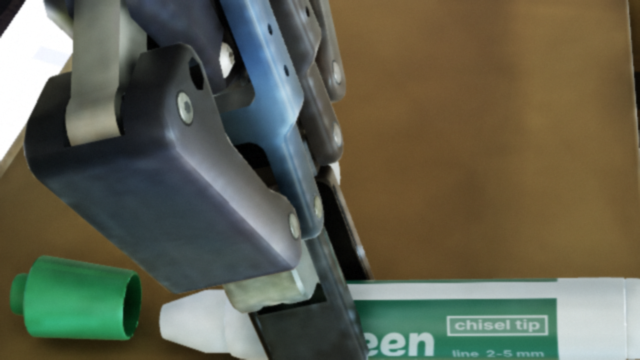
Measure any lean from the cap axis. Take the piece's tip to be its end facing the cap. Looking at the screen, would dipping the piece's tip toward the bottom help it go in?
No
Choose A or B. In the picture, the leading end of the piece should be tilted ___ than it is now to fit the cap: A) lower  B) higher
B
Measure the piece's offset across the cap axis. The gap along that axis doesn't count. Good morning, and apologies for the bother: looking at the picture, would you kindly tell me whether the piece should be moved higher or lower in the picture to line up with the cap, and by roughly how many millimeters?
Higher, by 3 mm
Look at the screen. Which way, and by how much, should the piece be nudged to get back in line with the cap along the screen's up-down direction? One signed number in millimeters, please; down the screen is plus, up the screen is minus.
-3 mm
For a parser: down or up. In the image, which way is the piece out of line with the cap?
down
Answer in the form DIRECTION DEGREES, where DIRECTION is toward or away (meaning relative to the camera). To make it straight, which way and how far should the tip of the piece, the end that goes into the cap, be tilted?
toward 4
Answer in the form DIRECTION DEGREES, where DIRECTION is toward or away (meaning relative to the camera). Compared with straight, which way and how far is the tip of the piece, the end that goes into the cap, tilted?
away 4
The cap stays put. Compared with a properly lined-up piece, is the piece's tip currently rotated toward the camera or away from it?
The tip is rotated 4° away from the camera.
